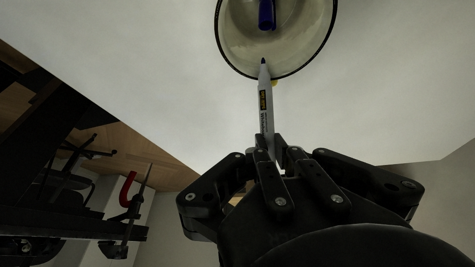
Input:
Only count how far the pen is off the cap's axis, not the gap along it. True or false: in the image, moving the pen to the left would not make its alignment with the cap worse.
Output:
False
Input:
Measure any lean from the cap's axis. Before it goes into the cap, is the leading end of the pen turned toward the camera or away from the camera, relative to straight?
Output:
toward
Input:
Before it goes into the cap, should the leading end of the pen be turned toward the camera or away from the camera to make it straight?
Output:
away
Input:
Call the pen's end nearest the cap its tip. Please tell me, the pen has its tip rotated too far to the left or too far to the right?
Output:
Too far to the left.
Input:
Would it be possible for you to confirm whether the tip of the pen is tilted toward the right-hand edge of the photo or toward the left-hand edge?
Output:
It is tilted toward the left-hand edge.
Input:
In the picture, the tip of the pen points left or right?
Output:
left
